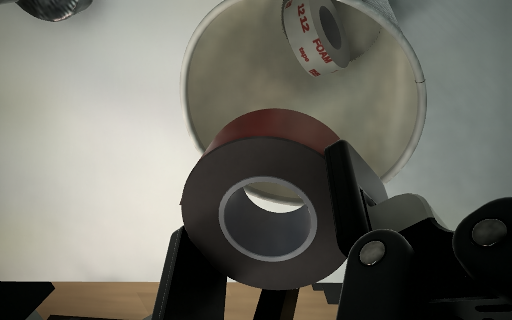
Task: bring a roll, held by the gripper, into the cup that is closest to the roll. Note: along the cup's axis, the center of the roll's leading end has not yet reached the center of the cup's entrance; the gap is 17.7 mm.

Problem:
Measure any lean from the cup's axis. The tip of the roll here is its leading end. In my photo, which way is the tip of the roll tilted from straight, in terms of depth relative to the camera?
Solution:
Away from the camera
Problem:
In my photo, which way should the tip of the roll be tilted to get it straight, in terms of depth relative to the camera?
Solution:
Toward the camera
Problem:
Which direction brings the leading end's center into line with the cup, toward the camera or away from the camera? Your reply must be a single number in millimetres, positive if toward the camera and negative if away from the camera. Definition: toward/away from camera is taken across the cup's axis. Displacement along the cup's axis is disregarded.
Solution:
17.5
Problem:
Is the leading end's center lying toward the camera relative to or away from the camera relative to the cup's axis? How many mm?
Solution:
away, 17.5 mm
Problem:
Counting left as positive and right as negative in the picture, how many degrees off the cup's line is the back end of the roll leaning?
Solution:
-1.9°
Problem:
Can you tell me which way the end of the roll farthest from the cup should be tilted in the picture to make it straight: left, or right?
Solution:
Left
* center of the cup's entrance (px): (293, 112)
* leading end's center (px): (276, 180)
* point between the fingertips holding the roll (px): (271, 202)
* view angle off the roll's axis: 28.4°
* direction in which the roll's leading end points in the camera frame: [0.17, -0.41, 0.89]
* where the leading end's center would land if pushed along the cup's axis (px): (286, 153)
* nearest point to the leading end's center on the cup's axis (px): (283, 137)
